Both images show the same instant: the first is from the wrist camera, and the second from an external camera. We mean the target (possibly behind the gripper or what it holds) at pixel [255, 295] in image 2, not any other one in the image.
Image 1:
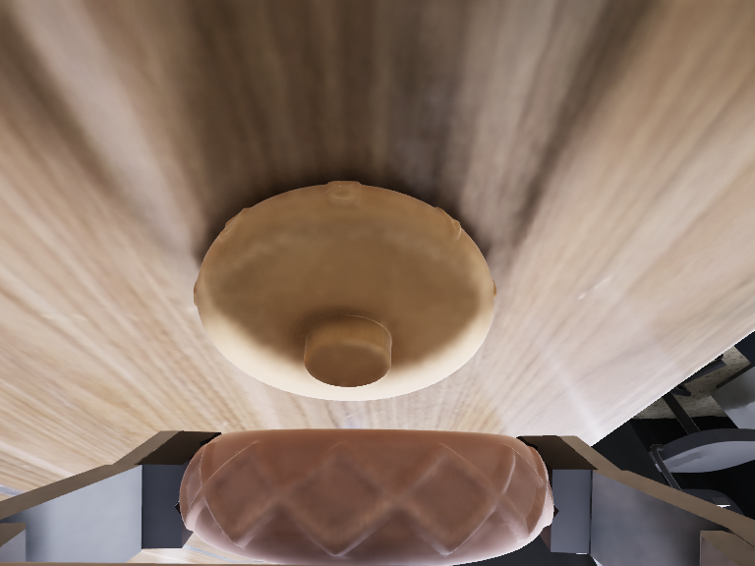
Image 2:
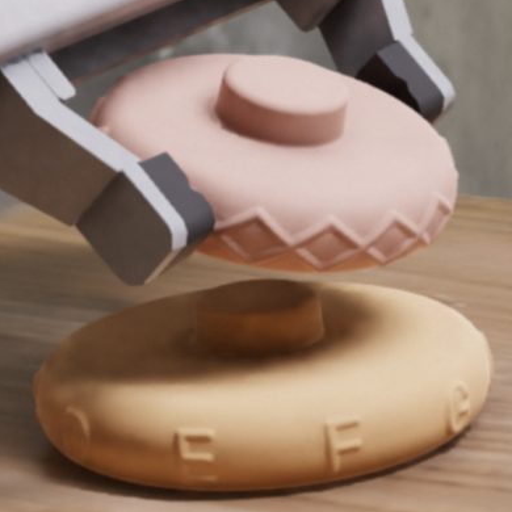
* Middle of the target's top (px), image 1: (347, 367)
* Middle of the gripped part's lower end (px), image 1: (369, 436)
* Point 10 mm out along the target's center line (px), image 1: (345, 400)
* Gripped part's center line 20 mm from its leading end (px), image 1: (367, 540)
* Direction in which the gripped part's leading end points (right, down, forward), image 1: [0.01, -0.88, 0.48]
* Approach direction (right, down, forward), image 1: [-0.02, -0.69, 0.72]
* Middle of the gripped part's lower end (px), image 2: (265, 195)
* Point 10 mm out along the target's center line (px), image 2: (252, 248)
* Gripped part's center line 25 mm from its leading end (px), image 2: (286, 85)
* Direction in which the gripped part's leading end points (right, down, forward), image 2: [-0.17, 0.88, 0.44]
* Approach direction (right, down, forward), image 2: [0.07, 0.96, 0.27]
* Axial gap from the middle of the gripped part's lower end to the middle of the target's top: 19 mm
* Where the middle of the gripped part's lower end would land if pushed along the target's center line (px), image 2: (272, 286)
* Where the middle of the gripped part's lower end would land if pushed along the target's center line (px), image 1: (369, 367)
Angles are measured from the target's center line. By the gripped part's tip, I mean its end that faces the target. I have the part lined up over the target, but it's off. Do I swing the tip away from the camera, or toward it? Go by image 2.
Toward the camera.
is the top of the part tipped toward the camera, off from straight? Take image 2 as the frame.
yes
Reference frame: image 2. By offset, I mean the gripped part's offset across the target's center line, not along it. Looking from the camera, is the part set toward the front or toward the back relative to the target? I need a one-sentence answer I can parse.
It is set toward the back.
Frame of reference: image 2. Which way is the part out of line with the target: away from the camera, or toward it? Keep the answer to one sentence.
It is out of line away from the camera.
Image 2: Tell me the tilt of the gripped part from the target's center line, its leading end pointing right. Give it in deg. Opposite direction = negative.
-14
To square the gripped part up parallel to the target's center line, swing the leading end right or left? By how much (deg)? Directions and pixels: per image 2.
Right, 14°
